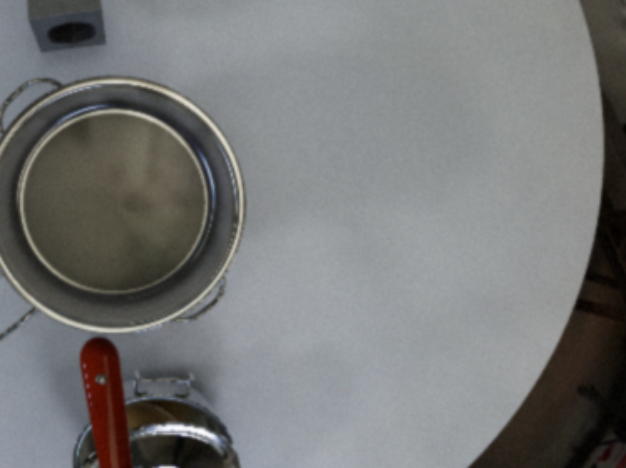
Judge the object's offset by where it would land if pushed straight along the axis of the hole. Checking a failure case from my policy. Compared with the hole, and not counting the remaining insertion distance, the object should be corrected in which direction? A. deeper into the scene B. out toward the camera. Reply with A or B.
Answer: B
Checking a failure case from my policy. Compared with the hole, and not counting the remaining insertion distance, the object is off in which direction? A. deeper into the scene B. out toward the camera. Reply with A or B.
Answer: A
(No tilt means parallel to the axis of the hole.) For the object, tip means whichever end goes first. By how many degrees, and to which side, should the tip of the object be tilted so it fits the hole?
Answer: 4° to the right
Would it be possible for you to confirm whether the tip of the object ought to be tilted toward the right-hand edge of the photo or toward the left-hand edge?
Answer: It ought to be tilted toward the right-hand edge.
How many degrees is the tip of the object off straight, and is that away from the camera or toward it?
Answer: 4°, toward the camera
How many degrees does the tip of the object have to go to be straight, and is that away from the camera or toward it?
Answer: 4°, away from the camera
